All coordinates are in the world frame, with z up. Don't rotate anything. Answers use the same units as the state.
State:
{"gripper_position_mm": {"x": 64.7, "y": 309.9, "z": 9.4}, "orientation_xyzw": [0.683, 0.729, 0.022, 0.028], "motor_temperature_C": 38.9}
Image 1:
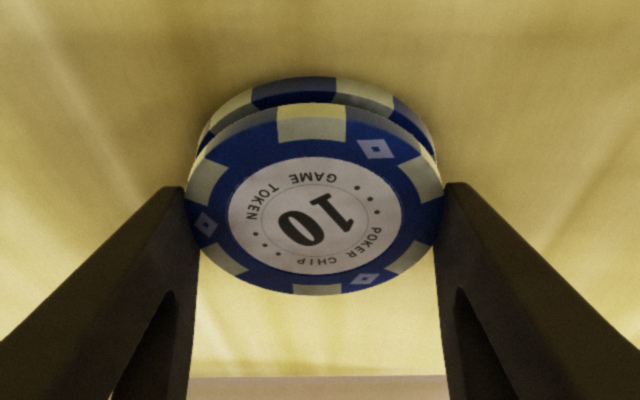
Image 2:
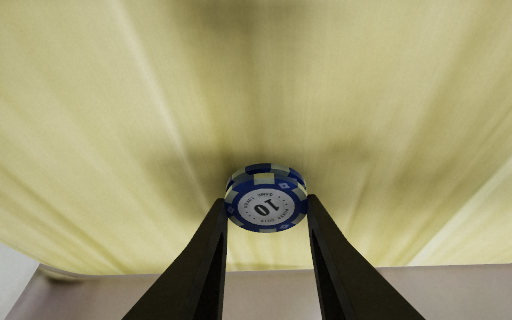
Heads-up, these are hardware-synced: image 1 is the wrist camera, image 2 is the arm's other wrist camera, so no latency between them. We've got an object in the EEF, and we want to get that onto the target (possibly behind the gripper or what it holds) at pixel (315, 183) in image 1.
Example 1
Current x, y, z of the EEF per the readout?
{"x": 64.7, "y": 309.9, "z": 9.4}

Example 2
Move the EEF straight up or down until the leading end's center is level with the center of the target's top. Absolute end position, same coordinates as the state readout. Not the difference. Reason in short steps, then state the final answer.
Now at {"x": 64.7, "y": 309.9, "z": 9.4}
Move by {"x": 0.0, "y": 0.0, "z": -5.6}
x: 64.7 + 0.0 = 64.7
y: 309.9 + 0.0 = 309.9
z: 9.4 - 5.6 = 3.8
So: {"x": 64.7, "y": 309.9, "z": 3.8}

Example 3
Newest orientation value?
[0.683, 0.729, 0.022, 0.028]
